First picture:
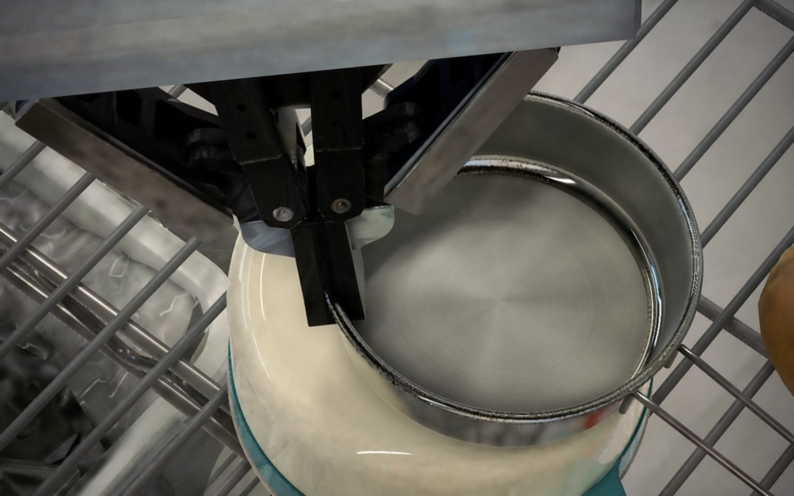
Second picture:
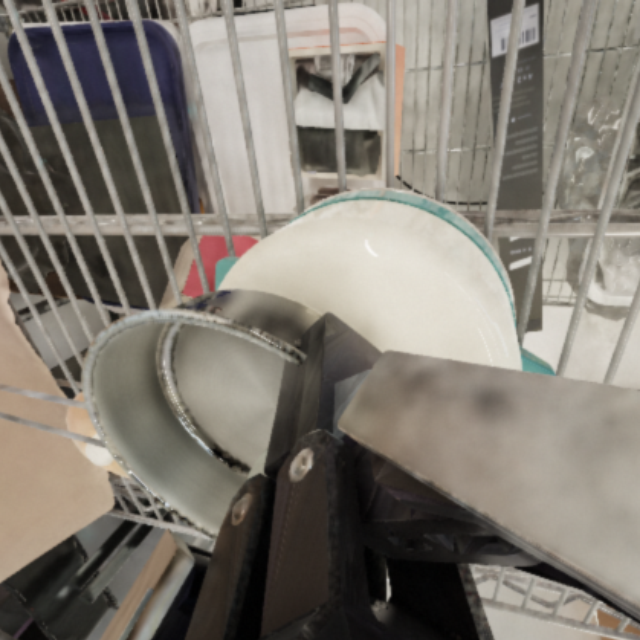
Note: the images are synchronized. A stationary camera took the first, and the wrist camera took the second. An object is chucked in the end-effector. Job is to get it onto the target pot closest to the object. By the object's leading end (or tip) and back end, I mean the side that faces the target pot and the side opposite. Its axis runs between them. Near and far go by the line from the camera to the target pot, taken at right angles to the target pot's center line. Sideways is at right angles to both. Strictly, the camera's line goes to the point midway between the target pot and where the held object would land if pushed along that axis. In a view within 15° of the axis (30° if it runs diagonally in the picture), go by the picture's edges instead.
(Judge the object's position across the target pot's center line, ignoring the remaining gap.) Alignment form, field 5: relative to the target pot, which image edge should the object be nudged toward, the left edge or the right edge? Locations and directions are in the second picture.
Right edge
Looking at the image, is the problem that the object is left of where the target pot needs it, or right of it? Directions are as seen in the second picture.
It's left of it.
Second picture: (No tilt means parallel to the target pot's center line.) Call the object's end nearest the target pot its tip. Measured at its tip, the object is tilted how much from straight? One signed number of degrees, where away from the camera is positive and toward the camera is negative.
-3°
